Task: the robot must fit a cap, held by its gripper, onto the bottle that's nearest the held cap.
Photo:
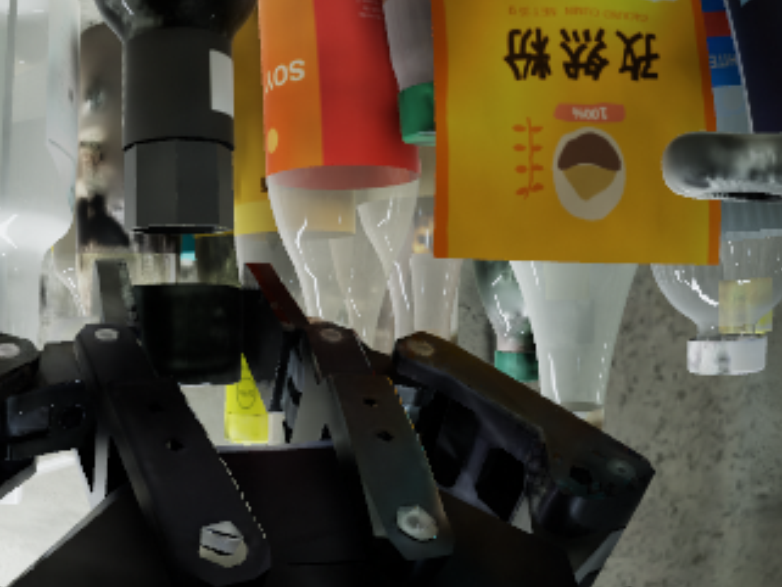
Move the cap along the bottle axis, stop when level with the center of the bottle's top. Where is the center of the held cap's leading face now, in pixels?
x=178, y=230
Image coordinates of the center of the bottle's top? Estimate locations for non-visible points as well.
x=178, y=230
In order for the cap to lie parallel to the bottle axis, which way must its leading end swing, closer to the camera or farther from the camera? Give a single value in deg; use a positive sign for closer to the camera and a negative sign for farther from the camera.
5.0
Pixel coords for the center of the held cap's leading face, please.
x=178, y=289
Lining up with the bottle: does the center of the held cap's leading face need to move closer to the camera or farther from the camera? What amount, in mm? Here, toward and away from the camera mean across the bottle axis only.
Unclear from this view: probably between 23.0 mm closer and 6.0 mm farther. A closer look or another angle would help.
